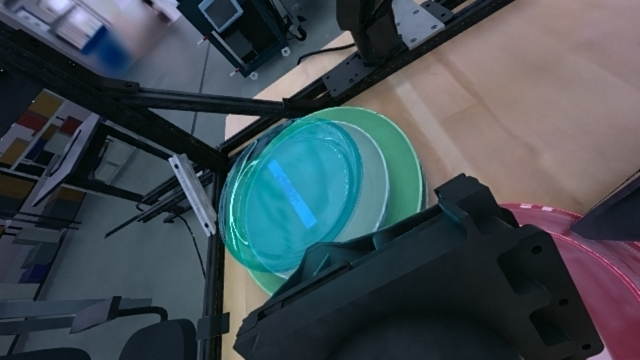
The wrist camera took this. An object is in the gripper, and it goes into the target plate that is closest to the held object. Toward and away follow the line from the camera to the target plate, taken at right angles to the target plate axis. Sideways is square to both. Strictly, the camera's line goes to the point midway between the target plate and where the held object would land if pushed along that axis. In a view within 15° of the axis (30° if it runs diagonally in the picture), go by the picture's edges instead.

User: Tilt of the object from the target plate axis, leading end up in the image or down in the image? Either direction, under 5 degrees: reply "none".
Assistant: none

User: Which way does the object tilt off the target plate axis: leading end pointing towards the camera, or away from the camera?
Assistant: away

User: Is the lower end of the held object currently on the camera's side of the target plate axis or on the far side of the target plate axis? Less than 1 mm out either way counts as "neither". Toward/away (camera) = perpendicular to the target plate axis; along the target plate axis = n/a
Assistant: camera's side

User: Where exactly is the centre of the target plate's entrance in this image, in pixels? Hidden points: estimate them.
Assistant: (304, 190)

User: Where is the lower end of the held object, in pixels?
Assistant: (289, 189)

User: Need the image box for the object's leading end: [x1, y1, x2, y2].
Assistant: [239, 136, 350, 256]

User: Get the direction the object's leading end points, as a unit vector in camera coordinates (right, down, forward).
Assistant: [0.41, 0.41, 0.81]

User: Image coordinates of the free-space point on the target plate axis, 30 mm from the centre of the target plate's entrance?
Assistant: (290, 181)

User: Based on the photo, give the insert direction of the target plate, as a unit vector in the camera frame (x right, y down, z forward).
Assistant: [0.48, 0.39, 0.78]

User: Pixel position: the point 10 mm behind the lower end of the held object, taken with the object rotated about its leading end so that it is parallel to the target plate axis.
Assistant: (283, 185)

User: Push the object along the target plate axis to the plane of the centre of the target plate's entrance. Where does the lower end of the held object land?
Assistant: (311, 202)
